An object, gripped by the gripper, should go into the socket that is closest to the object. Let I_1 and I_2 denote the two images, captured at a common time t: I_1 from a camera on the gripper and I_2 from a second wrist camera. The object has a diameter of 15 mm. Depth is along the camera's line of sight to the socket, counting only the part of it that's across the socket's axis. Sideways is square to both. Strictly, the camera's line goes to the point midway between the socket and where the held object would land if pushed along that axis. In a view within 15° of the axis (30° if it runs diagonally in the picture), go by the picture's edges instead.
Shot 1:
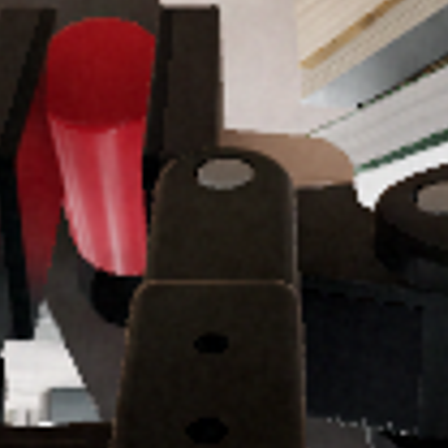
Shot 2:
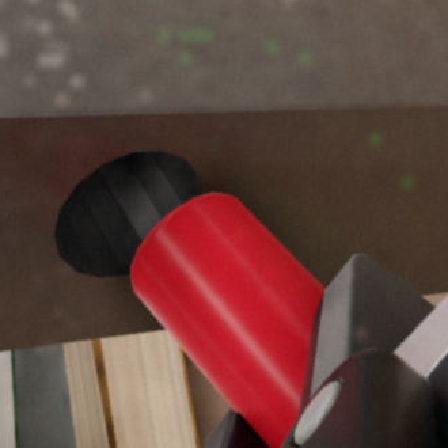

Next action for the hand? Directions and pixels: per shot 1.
Swing the object's back end 16 deg toward the bottom of the picture, pivoting on its leading end. Move the object 1.3 mm right and 4.8 mm toward the bottom of the picture. Then guide it straight in.
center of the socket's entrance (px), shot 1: (141, 267)
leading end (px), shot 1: (131, 228)
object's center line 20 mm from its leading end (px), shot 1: (117, 156)
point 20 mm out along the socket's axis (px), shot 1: (133, 244)
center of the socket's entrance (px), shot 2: (130, 215)
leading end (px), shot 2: (180, 239)
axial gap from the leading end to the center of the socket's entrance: 3.6 mm
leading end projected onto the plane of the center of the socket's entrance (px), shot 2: (168, 219)
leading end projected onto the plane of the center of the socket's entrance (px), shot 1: (132, 233)
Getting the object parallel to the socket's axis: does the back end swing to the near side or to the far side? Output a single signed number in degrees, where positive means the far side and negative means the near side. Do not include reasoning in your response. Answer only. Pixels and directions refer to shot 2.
-13
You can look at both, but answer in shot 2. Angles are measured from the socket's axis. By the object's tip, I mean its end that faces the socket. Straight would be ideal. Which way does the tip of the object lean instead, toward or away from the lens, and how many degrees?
Toward the lens, 13°
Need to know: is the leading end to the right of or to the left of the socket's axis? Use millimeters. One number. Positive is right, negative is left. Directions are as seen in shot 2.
3.3
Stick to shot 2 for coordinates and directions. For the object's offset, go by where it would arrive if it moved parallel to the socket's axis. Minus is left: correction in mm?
-3.3 mm
